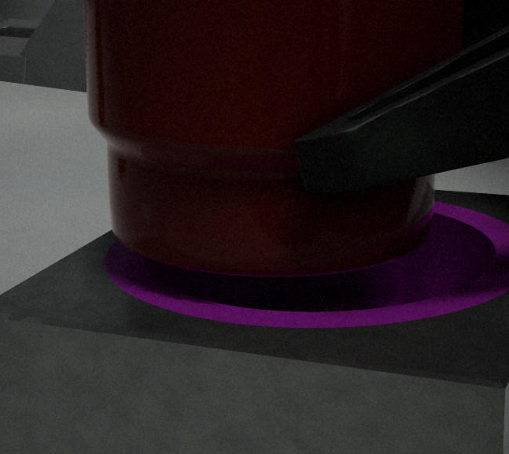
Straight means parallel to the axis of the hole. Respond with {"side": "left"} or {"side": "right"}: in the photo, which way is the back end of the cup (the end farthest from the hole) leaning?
{"side": "right"}
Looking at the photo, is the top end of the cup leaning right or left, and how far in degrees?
Right, 2.0°
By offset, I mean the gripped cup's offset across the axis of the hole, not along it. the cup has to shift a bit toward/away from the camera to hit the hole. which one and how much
away, 3 mm
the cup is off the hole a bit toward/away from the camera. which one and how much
toward, 3 mm
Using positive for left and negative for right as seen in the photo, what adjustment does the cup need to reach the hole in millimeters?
-10 mm
